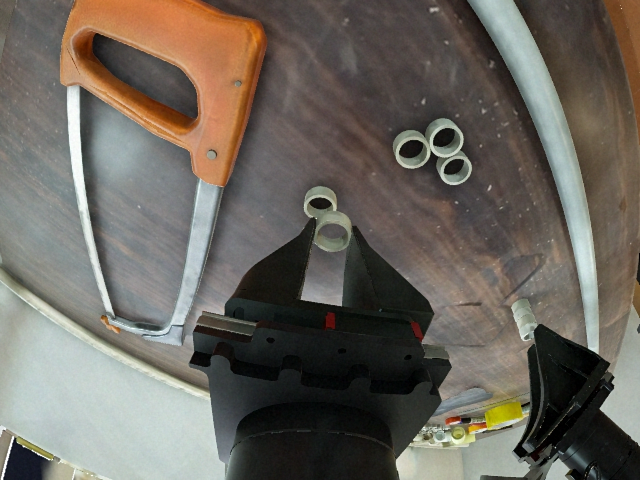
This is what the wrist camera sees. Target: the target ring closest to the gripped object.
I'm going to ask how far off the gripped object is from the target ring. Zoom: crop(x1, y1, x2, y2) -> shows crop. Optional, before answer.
crop(280, 150, 400, 270)
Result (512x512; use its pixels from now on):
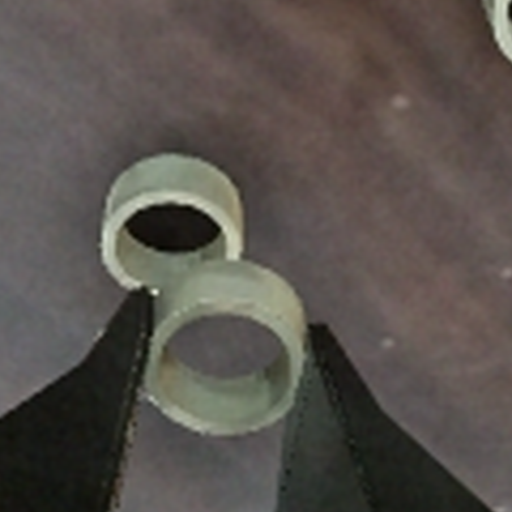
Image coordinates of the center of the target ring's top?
(171, 248)
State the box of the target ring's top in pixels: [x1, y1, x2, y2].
[101, 190, 241, 302]
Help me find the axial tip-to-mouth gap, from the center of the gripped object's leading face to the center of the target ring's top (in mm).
25.1
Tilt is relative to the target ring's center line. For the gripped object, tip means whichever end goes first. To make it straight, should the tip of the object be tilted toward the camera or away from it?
The tip should be tilted 7° toward the camera.
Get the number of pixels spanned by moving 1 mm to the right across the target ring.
6.6
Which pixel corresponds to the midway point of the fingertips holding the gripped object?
(213, 400)
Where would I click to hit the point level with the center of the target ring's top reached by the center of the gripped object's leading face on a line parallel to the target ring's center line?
(227, 217)
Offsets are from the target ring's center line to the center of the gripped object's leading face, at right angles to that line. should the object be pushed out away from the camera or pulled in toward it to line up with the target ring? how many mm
pushed out away from the camera, 6.3 mm
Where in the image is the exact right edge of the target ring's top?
(241, 251)
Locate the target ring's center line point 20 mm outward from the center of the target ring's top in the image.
(165, 334)
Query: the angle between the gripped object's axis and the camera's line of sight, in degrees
33
